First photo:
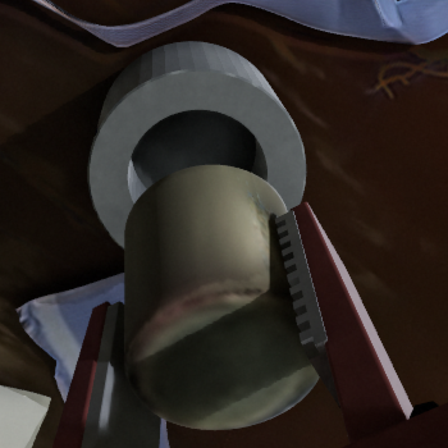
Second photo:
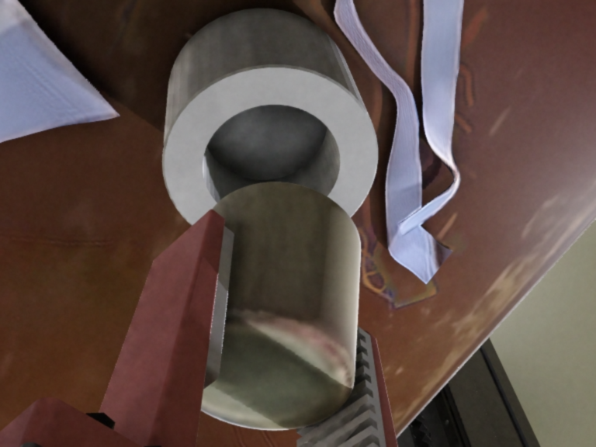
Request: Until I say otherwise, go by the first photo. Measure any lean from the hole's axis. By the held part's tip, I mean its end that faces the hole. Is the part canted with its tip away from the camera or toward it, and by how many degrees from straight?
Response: Tip toward the camera, 13°
